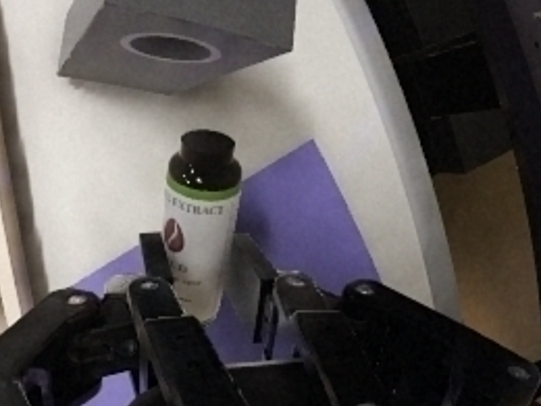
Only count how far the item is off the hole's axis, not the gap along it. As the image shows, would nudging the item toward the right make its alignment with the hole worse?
Yes

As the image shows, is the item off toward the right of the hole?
Yes

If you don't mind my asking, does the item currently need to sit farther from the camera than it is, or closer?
farther

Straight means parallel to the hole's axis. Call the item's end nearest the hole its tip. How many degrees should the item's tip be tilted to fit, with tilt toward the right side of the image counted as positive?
2.9°

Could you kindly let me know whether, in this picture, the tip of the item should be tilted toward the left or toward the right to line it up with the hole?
The tip should be tilted toward the right.

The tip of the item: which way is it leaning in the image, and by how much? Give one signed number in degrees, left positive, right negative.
2.9°

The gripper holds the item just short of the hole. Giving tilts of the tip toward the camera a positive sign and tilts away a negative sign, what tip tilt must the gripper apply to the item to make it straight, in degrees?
-31.1°
